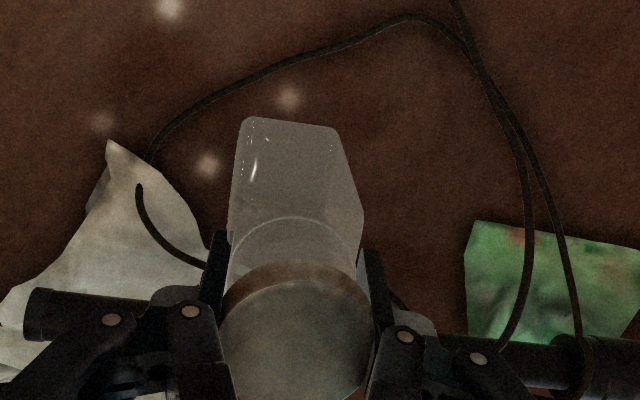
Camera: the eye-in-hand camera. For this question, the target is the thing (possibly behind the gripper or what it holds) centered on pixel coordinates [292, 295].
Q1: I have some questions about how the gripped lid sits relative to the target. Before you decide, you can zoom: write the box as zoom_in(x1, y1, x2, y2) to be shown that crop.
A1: zoom_in(150, 110, 440, 400)
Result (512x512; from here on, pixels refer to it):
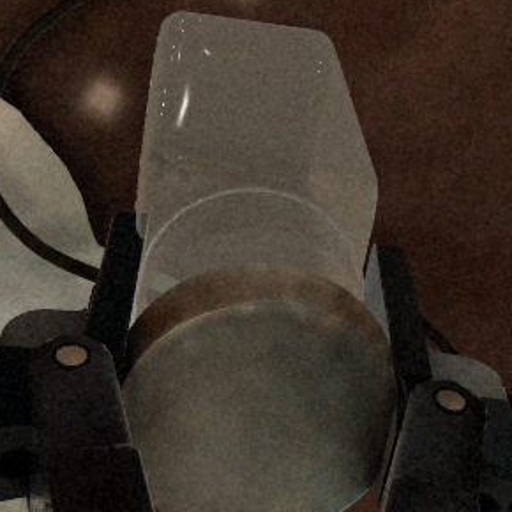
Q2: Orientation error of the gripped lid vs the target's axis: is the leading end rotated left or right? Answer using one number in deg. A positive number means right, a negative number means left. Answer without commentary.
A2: 0
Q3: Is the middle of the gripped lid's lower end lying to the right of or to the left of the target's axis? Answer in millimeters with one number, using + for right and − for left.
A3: 0.2
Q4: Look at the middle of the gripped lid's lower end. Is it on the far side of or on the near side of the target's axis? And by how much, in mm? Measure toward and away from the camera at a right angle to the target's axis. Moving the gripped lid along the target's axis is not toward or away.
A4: 7.7 mm to the far side
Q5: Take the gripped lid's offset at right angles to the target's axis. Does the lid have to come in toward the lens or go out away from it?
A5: in
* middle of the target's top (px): (252, 327)
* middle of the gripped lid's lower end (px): (254, 385)
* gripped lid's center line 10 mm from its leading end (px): (255, 424)
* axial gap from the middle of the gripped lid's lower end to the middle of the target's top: 5.0 mm
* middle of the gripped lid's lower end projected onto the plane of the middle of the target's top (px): (254, 367)
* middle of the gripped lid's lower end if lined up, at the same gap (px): (252, 344)
